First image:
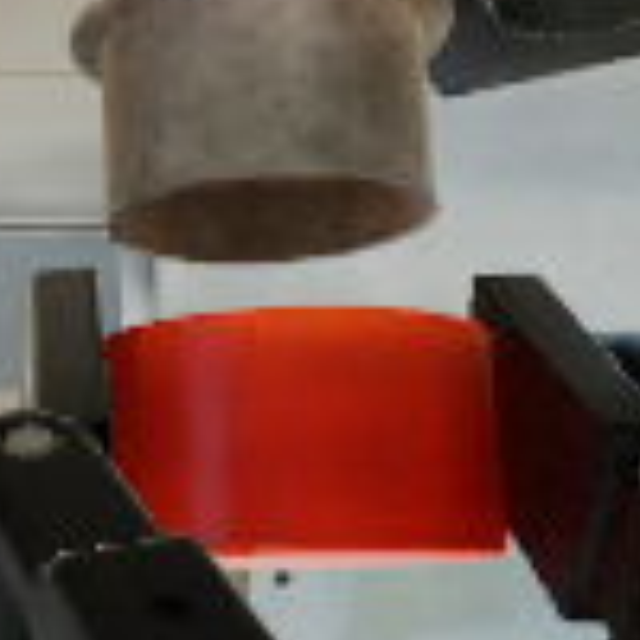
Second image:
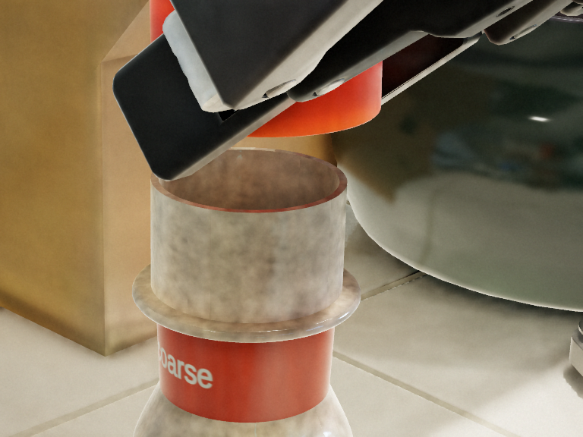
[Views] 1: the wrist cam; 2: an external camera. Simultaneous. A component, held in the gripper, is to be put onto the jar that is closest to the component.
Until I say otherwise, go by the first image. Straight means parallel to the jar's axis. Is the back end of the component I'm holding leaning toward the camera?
No.
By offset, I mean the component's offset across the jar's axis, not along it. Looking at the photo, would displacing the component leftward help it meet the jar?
Yes
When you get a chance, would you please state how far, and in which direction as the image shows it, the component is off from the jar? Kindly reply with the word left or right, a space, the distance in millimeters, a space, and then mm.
right 0.8 mm
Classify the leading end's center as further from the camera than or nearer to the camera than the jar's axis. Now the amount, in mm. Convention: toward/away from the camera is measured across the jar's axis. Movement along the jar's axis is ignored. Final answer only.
3.8 mm nearer
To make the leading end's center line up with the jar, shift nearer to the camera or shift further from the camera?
further
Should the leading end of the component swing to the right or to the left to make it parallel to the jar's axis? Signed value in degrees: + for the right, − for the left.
-1
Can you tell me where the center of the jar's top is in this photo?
(270, 222)
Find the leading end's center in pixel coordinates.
(285, 343)
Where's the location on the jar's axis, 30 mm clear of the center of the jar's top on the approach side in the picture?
(288, 484)
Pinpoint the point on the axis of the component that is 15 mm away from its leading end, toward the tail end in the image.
(292, 481)
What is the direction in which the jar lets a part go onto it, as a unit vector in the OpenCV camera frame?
[-0.02, -0.96, 0.27]
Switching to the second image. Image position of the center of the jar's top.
(249, 178)
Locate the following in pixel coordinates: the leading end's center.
(266, 106)
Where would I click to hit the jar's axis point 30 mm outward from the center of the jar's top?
(252, 24)
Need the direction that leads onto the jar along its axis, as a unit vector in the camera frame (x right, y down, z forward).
[-0.03, 0.93, 0.36]
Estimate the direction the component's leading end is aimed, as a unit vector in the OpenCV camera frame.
[-0.01, 0.94, 0.33]
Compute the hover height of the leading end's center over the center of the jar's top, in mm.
15.0
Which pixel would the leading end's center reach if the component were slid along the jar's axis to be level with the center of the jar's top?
(264, 182)
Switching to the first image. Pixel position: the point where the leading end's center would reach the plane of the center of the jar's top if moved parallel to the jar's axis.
(276, 213)
